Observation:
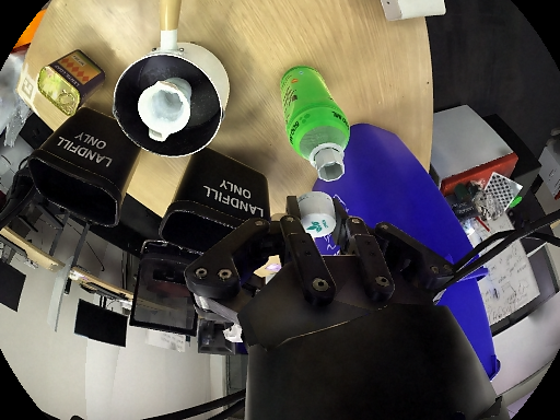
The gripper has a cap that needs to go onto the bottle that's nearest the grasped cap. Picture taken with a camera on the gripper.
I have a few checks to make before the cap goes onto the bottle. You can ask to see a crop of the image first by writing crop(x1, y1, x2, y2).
crop(250, 100, 380, 230)
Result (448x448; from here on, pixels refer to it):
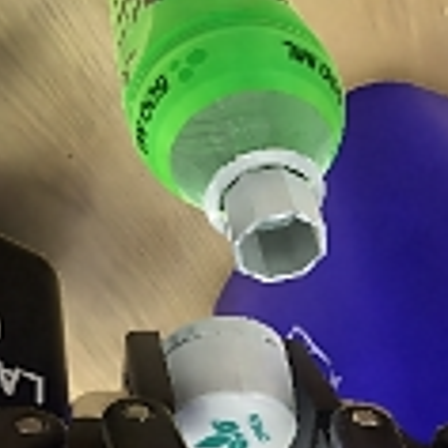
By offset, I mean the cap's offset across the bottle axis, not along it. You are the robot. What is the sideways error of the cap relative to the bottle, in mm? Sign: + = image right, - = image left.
-20 mm
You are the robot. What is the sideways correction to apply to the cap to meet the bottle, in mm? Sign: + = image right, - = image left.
+20 mm
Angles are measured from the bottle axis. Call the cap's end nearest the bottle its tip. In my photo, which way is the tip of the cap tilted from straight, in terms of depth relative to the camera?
Away from the camera
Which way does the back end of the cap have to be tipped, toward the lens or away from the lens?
Away from the lens
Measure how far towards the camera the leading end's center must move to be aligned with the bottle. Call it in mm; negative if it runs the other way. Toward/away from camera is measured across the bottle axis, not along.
0
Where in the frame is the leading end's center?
[218, 362]
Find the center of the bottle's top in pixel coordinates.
[280, 248]
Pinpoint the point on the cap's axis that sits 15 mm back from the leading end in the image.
[225, 415]
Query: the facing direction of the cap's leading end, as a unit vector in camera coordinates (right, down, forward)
[0.00, -0.76, 0.65]
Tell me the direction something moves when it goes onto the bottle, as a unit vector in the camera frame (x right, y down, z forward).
[-0.05, -0.81, 0.59]
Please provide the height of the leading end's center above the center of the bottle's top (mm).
29
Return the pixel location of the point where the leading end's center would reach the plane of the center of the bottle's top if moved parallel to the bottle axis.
[201, 267]
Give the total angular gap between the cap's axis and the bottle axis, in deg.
5
